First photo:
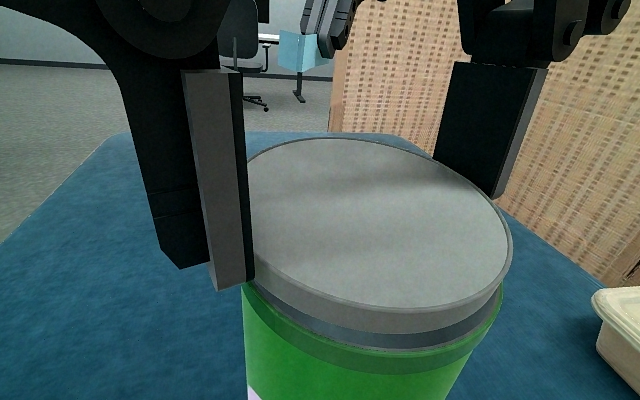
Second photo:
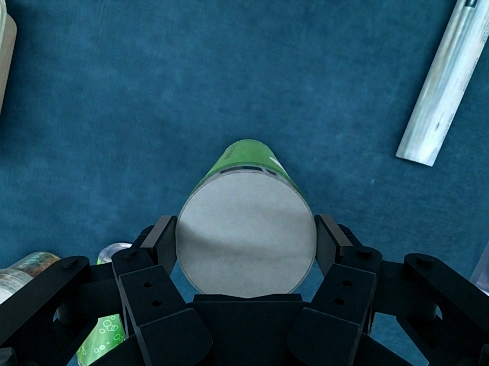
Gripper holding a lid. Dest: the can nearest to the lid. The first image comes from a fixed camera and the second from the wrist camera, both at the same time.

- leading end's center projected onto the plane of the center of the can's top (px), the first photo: x=358, y=228
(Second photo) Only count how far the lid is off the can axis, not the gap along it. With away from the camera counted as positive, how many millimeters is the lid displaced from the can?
3.7 mm
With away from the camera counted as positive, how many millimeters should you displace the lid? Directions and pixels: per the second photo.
-3.7 mm
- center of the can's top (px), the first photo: x=366, y=236
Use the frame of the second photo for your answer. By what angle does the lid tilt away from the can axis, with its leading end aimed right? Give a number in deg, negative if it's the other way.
-1.0
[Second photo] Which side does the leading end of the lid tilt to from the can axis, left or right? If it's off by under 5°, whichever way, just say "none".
none
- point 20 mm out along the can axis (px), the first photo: x=380, y=168
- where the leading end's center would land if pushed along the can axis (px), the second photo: x=246, y=233
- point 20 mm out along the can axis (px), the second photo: x=245, y=242
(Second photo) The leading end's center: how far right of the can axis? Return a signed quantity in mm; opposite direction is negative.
0.0
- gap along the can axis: 5.1 mm
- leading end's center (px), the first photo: x=361, y=213
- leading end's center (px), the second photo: x=245, y=237
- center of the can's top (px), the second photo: x=246, y=227
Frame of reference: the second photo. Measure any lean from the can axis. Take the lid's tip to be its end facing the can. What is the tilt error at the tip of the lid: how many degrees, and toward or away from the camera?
4.6° away from the camera
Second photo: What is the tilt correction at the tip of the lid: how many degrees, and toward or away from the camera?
4.6° toward the camera
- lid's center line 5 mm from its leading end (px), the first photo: x=365, y=198
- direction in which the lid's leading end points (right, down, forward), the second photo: [0.00, -0.12, 0.99]
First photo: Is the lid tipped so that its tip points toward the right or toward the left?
Its tip points toward the left.
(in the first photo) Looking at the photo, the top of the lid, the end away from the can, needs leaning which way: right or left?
left
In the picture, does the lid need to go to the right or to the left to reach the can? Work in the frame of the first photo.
It needs to go to the right.
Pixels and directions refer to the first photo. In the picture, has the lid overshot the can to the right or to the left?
It has overshot to the left.
